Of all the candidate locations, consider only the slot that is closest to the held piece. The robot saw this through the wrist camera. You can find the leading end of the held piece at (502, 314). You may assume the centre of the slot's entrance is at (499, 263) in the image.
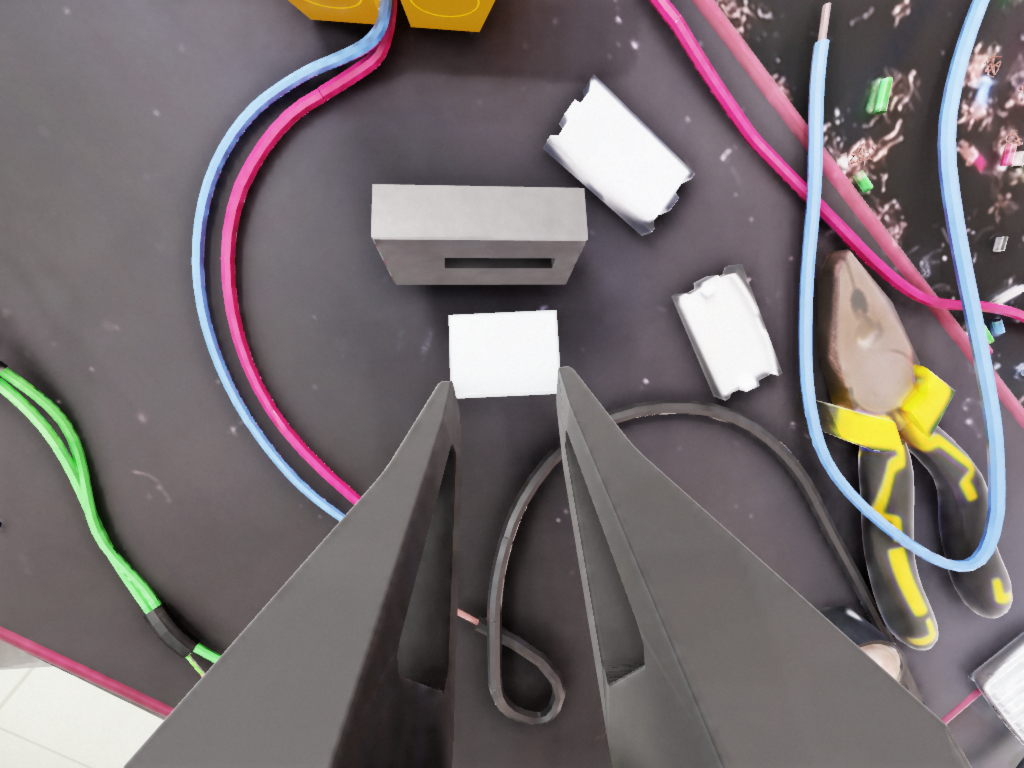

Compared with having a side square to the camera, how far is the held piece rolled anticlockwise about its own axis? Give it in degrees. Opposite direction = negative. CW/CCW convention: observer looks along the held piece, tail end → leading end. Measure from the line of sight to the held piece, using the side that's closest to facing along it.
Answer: 1
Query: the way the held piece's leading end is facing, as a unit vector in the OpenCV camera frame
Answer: [-0.05, -0.99, 0.14]
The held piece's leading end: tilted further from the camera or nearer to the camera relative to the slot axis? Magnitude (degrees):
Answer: 2° nearer
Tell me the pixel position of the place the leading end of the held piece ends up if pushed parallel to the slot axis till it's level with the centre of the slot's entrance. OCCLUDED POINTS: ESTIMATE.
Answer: (500, 251)
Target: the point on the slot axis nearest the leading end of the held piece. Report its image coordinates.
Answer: (501, 322)
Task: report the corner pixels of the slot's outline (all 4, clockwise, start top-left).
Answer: (442, 257), (555, 258), (551, 268), (444, 268)
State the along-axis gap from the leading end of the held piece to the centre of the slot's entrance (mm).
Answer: 17.5
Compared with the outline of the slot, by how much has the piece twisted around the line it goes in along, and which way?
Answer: Anticlockwise, 5°.
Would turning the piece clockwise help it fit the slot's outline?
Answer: Yes.
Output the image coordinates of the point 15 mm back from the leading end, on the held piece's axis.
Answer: (505, 371)
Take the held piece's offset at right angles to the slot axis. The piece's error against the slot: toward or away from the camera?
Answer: Toward
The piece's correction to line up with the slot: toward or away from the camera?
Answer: Away
